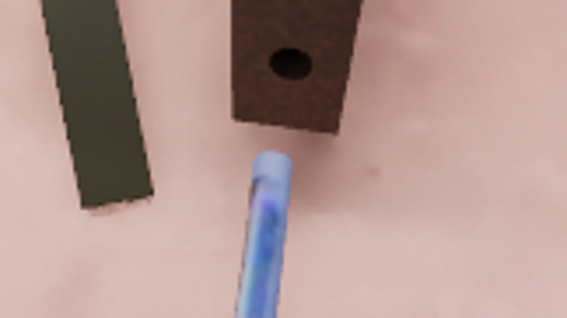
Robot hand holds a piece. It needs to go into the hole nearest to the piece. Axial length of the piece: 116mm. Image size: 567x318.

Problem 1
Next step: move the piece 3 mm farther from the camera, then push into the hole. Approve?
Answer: No. That move goes the wrong way. Swing the piece's rear end 3 deg left and 4 deg closer to the camera, pivoting on its leading end. Move the piece 3 mm closer to the camera. Then push it straight in.

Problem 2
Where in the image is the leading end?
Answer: (272, 163)

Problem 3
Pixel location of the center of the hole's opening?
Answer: (291, 64)

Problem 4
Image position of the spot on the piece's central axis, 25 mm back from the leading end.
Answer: (261, 282)

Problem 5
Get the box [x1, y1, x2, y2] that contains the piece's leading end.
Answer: [253, 151, 292, 175]

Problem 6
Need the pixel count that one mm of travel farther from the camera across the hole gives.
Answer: 3.9

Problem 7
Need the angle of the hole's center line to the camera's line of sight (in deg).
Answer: 44 deg

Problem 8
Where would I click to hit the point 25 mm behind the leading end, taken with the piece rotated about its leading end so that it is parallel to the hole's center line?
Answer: (253, 276)

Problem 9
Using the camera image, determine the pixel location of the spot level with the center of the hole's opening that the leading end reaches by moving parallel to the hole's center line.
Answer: (287, 75)

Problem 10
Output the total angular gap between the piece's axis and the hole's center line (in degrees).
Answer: 5 deg
